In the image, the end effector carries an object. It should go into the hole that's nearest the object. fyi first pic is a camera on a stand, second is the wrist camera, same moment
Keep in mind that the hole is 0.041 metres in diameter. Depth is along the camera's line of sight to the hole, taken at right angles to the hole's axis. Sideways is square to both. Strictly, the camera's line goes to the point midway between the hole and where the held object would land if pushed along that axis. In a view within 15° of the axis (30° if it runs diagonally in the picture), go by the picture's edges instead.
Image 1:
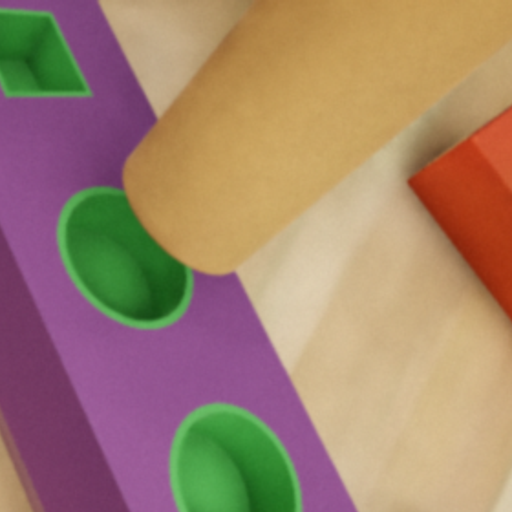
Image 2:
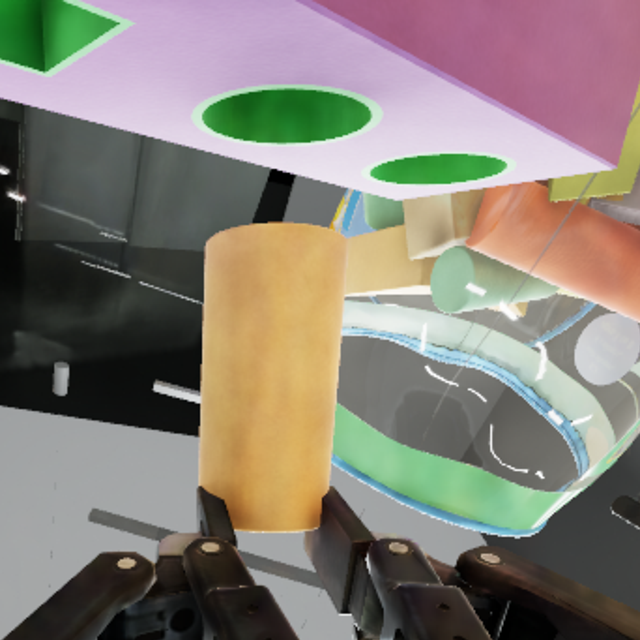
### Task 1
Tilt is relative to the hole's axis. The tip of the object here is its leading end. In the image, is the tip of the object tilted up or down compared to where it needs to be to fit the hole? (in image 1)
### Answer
down
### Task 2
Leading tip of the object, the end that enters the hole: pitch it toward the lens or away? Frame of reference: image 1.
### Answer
Away
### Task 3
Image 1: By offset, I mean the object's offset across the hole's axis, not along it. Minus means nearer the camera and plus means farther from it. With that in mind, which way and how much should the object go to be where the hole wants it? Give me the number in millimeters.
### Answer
+4 mm
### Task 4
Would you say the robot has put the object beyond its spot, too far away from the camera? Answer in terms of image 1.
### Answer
No
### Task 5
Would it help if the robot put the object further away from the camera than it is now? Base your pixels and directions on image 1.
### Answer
Yes
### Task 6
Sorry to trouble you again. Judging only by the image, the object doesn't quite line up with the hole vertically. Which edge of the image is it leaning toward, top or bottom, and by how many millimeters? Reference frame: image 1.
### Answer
Bottom, 2 mm
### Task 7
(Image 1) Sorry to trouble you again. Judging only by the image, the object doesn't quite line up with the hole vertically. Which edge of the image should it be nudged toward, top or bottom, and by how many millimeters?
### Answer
Top, 2 mm
